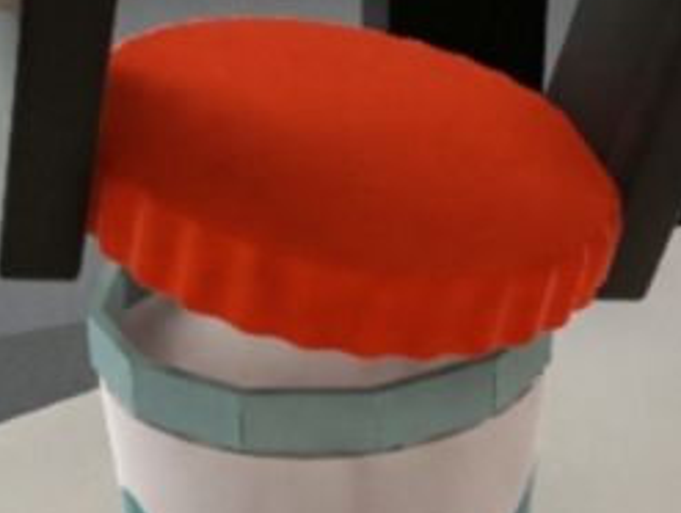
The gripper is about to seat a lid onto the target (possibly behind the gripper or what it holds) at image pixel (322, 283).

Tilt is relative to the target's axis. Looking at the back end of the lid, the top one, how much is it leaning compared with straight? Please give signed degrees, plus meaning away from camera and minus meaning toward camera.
-7°
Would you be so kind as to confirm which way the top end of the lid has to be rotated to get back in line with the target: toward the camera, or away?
Away
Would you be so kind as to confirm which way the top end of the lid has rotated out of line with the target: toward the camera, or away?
Toward
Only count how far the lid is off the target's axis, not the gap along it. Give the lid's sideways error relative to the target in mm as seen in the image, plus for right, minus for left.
+1.7 mm
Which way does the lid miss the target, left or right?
right
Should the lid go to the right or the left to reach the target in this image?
The left
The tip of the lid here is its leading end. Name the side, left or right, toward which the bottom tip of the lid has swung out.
left
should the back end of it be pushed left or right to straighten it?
left
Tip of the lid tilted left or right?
Left
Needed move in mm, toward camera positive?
-3.2 mm
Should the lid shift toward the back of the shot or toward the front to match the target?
Toward the back
